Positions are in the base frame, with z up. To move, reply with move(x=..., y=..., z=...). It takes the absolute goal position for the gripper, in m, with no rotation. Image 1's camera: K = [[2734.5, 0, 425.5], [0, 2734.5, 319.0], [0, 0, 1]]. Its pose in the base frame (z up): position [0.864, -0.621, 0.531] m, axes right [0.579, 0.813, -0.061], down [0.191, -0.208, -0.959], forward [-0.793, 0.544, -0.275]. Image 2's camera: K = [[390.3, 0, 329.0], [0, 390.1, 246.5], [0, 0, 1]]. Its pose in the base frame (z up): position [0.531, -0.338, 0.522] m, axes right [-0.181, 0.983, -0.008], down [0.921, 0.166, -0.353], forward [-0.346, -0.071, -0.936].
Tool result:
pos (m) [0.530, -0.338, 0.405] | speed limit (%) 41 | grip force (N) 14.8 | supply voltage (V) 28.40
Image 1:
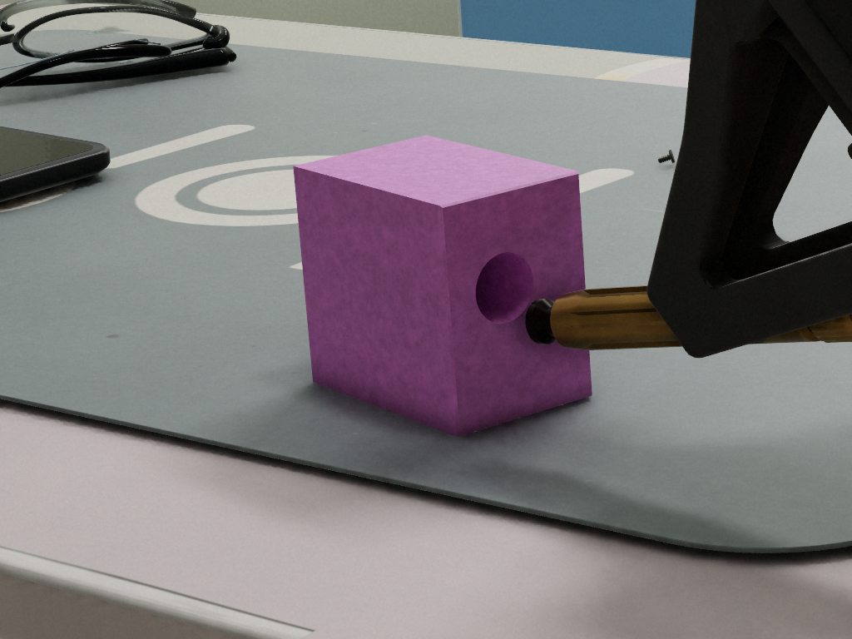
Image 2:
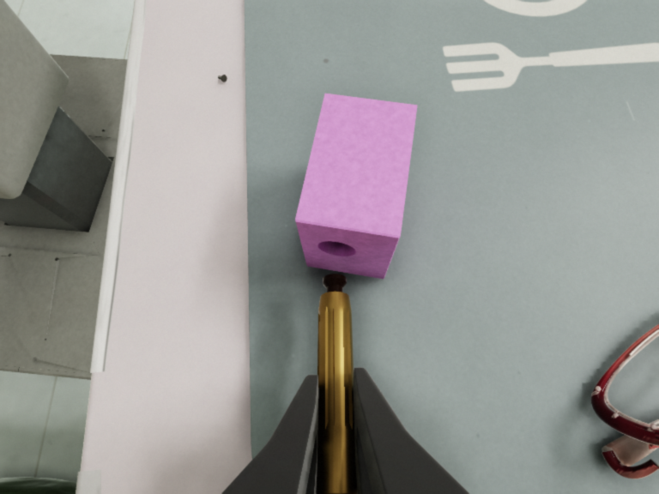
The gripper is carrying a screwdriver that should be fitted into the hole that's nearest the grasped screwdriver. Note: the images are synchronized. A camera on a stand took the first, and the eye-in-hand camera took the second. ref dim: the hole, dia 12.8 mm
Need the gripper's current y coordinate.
-0.338 m
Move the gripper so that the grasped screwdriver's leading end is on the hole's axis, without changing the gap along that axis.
move(x=0.530, y=-0.339, z=0.410)
